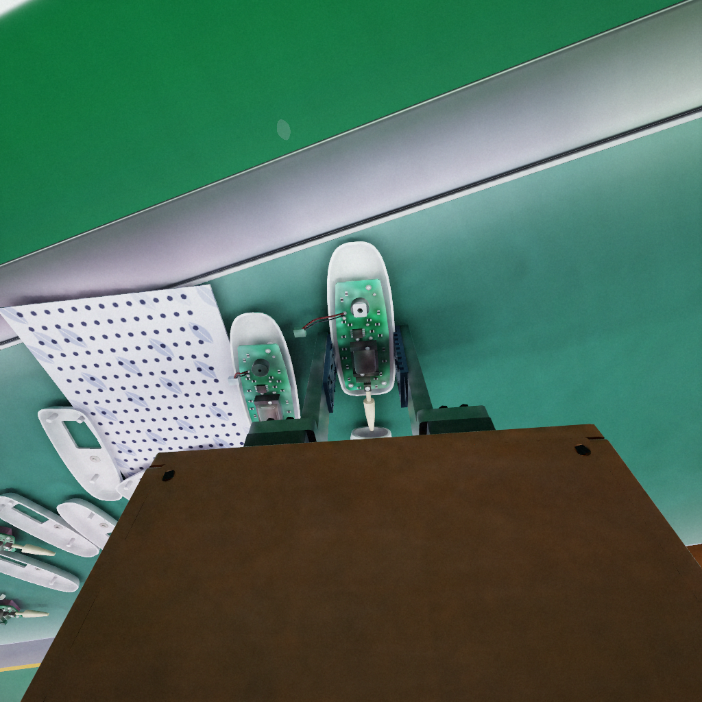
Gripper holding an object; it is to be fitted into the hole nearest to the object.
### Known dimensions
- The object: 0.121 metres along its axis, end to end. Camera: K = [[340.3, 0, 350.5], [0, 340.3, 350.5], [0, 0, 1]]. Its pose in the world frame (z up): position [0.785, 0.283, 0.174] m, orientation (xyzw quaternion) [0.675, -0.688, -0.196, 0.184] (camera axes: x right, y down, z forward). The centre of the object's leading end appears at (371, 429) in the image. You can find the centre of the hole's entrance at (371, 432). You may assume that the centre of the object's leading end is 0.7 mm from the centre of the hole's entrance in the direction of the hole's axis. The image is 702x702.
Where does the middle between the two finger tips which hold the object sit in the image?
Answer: (364, 345)
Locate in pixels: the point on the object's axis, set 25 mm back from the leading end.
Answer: (368, 400)
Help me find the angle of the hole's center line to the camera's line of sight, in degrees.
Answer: 46
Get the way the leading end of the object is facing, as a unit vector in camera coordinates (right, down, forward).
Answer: [0.10, 0.85, 0.52]
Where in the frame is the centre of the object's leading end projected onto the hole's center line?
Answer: (371, 431)
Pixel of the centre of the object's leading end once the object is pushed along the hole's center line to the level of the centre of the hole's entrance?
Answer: (371, 430)
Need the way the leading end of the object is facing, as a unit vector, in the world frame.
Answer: [-1.00, -0.08, 0.00]
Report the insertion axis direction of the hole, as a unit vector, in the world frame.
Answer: [-1.00, 0.00, 0.00]
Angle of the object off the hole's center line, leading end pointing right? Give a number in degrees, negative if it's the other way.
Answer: +5
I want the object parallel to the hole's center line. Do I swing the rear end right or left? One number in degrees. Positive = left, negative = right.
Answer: -5
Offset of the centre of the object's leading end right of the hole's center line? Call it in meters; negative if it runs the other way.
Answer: +0.0003
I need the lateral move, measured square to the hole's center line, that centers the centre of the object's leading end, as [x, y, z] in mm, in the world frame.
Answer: [0.0, 0.4, 1.6]
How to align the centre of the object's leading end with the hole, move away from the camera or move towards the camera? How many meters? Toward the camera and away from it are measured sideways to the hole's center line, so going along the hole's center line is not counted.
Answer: 0.0017 m towards
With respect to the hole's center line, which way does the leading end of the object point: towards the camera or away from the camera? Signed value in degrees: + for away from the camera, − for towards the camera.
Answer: +1
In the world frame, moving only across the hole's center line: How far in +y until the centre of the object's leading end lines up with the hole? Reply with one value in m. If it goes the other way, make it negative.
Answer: +0.0004
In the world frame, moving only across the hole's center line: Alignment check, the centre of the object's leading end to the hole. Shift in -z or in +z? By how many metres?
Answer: 0.0016 m +z
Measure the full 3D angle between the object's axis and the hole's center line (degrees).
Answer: 5
